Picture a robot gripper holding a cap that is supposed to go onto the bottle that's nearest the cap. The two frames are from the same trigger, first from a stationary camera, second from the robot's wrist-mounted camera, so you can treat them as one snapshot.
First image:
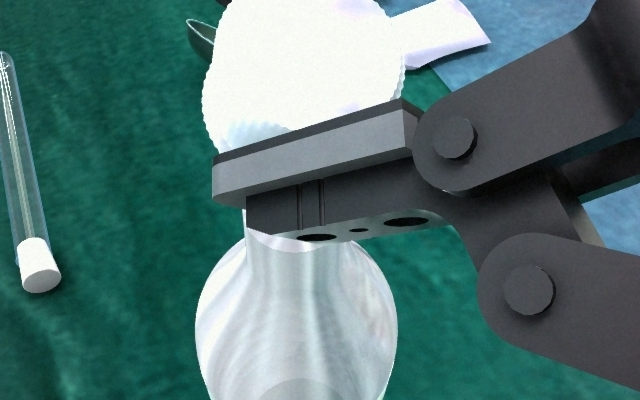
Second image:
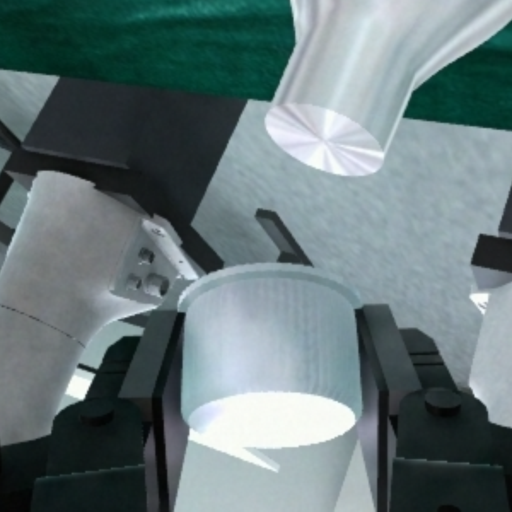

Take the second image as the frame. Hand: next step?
Tilt the cap's tail end 20° left and 14° away from the camera, pivoting on its leading end. Shift the cap 2.6 mm left. Then push it straight on.
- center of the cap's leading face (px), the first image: (292, 106)
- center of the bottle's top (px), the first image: (295, 207)
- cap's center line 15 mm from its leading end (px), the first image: (306, 70)
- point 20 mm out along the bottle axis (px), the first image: (293, 153)
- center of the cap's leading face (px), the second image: (270, 307)
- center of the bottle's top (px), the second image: (323, 142)
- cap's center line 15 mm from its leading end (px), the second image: (271, 383)
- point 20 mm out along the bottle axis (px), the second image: (288, 226)
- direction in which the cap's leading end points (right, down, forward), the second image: [-0.01, -0.83, 0.56]
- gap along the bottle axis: 36.8 mm
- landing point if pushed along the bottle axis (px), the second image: (335, 146)
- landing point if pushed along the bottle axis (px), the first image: (296, 216)
